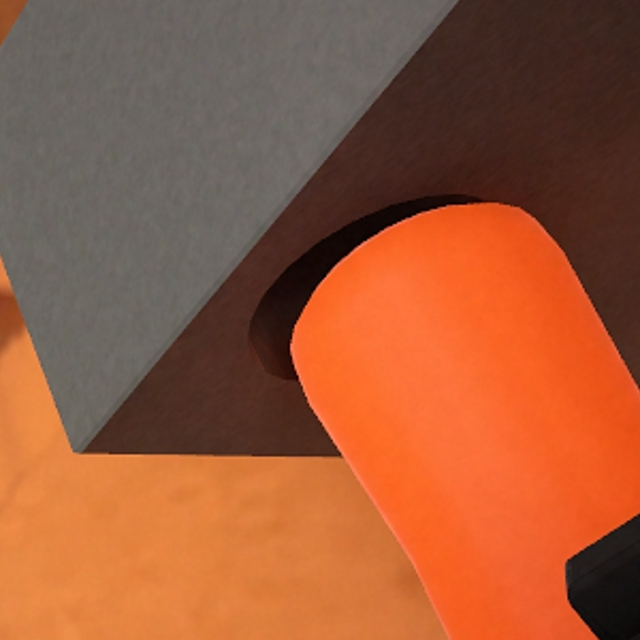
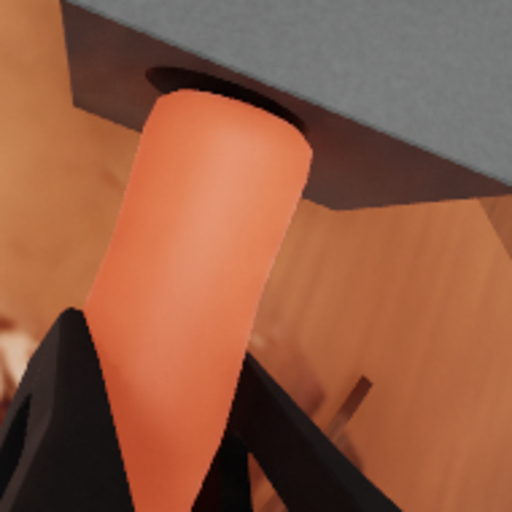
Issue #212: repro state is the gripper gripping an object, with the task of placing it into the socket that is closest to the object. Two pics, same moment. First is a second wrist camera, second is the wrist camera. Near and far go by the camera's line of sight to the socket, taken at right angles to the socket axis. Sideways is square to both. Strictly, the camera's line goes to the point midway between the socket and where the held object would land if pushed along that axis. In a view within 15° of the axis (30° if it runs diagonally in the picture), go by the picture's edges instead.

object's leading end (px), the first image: (409, 286)
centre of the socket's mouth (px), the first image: (381, 294)
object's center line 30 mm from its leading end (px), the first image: (534, 495)
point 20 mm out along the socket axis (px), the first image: (455, 429)
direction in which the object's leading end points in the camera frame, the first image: [-0.38, -0.77, 0.52]
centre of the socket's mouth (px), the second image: (226, 104)
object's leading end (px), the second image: (237, 118)
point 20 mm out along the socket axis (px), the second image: (190, 200)
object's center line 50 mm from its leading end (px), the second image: (148, 376)
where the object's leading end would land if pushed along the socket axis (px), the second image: (239, 111)
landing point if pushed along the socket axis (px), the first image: (404, 278)

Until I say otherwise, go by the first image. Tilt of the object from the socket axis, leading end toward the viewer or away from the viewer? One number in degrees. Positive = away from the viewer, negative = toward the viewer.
1

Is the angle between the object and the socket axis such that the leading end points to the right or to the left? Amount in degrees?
left, 1°

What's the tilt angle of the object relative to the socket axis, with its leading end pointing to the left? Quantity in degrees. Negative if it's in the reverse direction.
1

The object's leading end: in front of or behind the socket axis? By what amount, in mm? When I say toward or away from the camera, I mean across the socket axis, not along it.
in front, 0.7 mm
